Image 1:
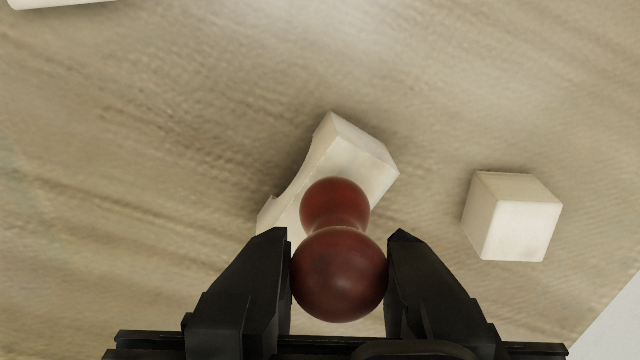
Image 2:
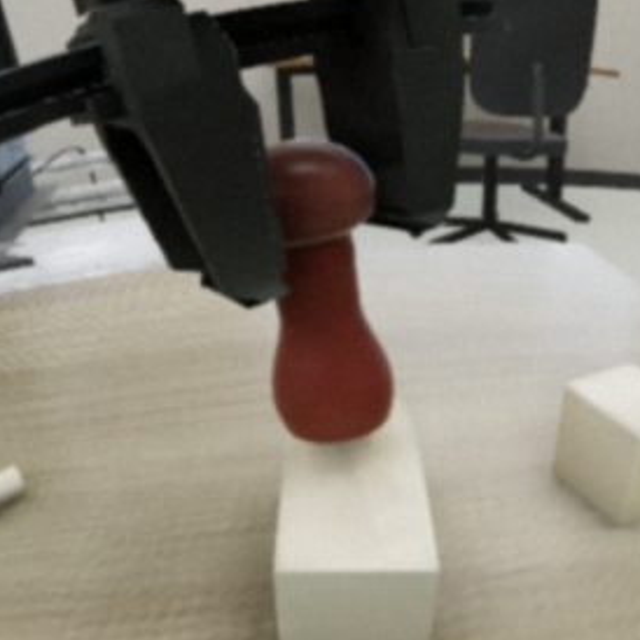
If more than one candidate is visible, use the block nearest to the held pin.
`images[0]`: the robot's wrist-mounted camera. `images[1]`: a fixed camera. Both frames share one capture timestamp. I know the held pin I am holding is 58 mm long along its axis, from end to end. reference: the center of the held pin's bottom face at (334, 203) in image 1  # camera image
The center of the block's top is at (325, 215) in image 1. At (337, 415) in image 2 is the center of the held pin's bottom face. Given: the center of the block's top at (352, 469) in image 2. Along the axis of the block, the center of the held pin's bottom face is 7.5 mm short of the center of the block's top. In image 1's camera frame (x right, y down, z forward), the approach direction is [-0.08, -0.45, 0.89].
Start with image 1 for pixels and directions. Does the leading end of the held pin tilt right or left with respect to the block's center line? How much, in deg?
Right, 4°
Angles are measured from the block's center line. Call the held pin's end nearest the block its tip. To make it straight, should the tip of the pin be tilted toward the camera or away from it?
The tip should be tilted 6° toward the camera.
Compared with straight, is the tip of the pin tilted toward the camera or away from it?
The tip is tilted 6° away from the camera.
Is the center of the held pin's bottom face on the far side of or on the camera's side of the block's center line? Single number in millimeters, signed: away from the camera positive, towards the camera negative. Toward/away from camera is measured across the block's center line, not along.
-8.7
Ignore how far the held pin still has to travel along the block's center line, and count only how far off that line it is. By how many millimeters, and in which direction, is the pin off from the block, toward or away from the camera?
8.7 mm toward the camera
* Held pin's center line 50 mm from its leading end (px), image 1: (338, 280)
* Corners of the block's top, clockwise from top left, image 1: (337, 135), (401, 173), (314, 283), (253, 254)
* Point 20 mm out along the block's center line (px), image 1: (330, 244)
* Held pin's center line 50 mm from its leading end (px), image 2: (296, 182)
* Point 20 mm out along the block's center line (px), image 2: (352, 384)
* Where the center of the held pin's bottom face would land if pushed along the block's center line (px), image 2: (338, 445)
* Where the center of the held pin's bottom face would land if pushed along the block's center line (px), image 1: (332, 194)
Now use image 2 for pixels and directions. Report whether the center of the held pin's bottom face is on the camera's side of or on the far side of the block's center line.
Far side
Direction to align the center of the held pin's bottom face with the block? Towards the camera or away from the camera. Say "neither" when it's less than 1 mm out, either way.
Towards
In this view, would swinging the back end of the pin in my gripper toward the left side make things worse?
Yes
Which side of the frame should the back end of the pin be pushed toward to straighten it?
Right
